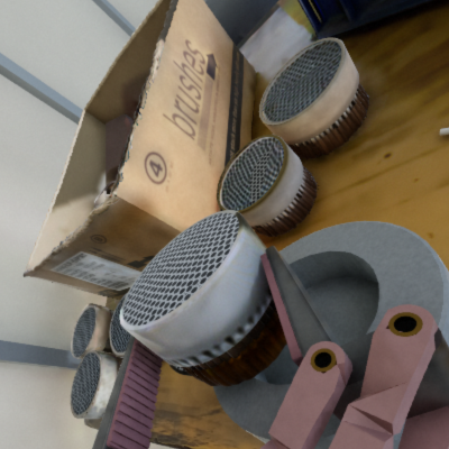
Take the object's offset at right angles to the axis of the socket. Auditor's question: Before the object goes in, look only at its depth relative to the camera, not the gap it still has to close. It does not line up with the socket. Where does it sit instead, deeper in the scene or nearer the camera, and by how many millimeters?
Deeper in the scene, 21.1 mm
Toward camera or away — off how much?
21.1 mm away from the camera.
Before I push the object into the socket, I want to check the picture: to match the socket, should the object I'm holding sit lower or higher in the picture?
higher
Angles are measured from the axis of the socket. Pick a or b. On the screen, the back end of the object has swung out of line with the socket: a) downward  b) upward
b
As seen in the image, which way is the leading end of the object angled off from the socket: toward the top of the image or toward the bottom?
bottom
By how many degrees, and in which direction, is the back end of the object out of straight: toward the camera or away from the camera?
4°, toward the camera
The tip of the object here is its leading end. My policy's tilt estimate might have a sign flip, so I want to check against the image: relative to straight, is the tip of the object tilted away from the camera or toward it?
The tip is tilted away from the camera.
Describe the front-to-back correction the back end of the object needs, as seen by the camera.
Leaning away from the camera
